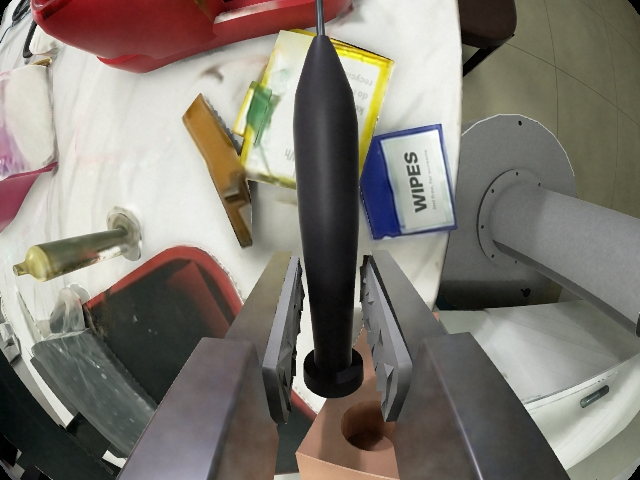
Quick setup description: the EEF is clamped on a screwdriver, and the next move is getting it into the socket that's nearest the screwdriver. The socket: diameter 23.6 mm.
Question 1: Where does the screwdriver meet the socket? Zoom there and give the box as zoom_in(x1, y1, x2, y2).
zoom_in(160, 140, 500, 480)
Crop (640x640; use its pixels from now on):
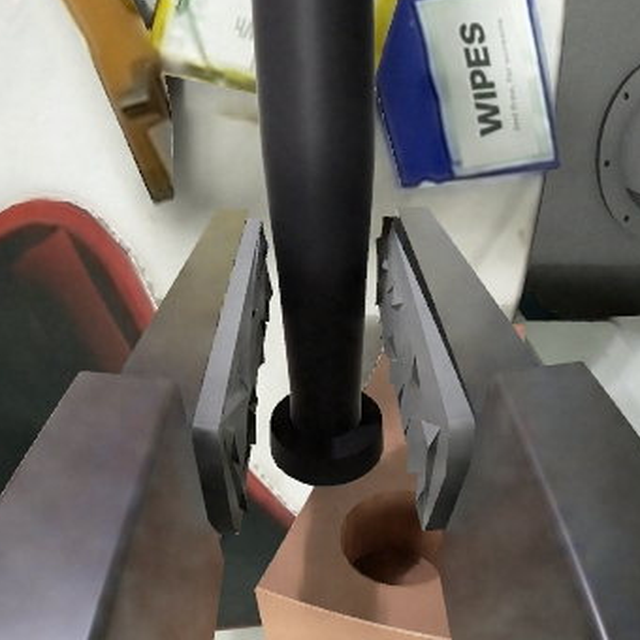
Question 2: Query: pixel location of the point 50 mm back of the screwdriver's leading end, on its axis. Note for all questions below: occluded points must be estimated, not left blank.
(318, 164)
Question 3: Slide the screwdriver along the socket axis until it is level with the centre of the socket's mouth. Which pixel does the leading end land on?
(326, 521)
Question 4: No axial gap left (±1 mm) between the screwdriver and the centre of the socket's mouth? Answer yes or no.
no
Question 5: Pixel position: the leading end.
(327, 452)
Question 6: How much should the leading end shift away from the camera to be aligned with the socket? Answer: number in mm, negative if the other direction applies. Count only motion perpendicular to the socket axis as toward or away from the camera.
-2.2
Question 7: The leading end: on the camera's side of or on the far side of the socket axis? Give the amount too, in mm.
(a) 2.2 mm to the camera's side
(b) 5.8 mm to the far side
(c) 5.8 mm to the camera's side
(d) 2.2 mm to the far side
d
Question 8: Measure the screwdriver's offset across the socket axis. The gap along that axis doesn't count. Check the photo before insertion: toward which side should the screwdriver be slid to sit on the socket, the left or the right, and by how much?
The right, 14.8 mm
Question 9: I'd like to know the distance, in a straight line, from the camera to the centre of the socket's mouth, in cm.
10.5 cm
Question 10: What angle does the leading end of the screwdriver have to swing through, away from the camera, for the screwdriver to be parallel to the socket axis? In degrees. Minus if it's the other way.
-1
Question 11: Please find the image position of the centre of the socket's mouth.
(402, 535)
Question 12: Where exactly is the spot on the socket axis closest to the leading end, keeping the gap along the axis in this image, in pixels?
(414, 466)
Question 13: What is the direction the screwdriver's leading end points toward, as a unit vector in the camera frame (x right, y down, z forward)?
[0.05, 0.95, 0.31]
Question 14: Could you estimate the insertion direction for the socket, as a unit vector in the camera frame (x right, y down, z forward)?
[0.03, 0.96, 0.29]
